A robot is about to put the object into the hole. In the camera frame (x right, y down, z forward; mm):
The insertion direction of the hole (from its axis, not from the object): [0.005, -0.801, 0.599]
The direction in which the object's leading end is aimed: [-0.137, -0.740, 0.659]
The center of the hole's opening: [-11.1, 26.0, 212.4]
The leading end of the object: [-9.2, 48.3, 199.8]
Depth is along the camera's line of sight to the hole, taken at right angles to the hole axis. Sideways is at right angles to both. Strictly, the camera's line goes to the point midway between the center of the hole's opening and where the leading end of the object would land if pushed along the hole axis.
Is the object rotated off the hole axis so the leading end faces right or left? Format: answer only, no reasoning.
left
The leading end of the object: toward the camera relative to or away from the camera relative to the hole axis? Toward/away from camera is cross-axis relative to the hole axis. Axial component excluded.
away
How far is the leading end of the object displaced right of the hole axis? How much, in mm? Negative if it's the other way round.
2
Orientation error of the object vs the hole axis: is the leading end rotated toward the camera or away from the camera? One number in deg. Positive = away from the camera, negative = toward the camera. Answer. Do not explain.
5
